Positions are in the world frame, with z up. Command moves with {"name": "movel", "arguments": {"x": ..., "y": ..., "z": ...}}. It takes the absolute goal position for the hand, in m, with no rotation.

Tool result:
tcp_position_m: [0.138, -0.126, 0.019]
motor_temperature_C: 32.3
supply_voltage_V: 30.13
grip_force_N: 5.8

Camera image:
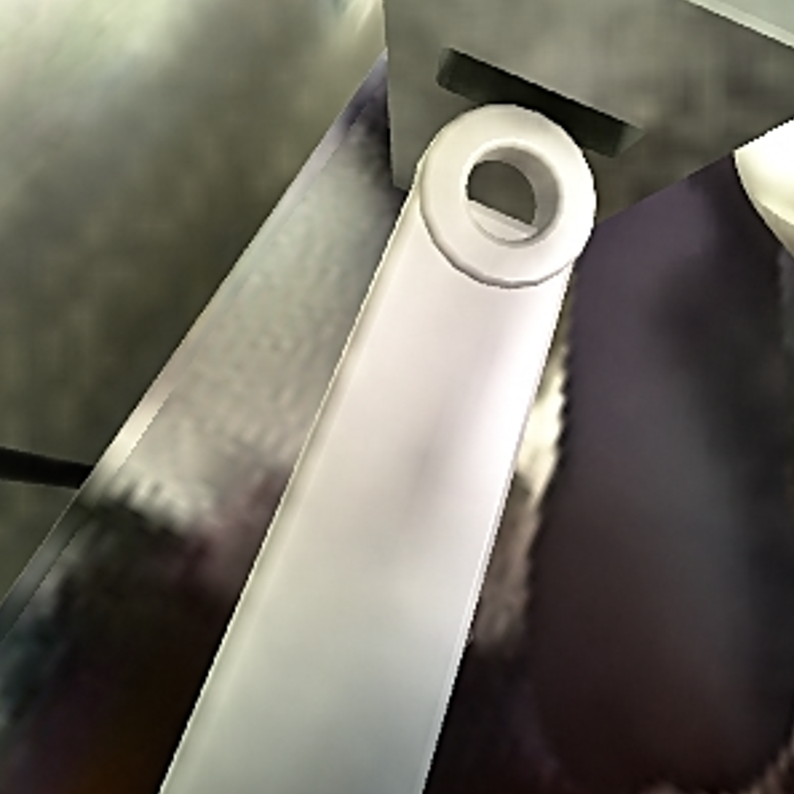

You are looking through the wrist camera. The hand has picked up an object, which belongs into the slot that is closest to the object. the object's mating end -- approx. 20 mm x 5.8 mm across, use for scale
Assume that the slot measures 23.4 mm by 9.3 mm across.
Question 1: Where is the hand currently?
[0.138, -0.126, 0.019]
